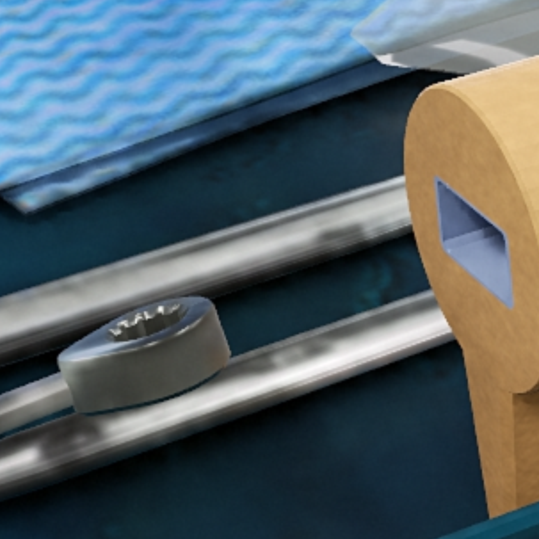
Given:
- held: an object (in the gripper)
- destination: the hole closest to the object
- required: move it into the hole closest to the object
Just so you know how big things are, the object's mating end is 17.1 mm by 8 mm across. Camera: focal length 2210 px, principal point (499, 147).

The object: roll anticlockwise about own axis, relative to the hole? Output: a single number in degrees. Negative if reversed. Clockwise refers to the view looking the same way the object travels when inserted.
14.3
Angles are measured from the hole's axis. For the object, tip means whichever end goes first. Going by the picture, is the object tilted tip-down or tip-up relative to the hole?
tip-up
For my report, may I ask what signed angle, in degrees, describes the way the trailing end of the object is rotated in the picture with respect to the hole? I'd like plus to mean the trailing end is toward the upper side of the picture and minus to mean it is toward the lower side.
-4.0°
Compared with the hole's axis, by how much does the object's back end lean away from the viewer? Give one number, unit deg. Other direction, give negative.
8.4
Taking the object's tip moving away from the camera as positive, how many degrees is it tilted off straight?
-8.4°
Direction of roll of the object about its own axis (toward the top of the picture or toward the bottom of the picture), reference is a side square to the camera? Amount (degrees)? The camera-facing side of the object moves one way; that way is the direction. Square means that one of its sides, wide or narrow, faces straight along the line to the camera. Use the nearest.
16.8° down
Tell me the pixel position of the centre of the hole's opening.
(473, 241)
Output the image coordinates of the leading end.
(221, 327)
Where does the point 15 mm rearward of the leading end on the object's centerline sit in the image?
(109, 370)
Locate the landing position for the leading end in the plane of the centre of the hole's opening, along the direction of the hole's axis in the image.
(469, 249)
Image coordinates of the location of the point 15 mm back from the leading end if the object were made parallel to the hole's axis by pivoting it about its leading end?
(108, 362)
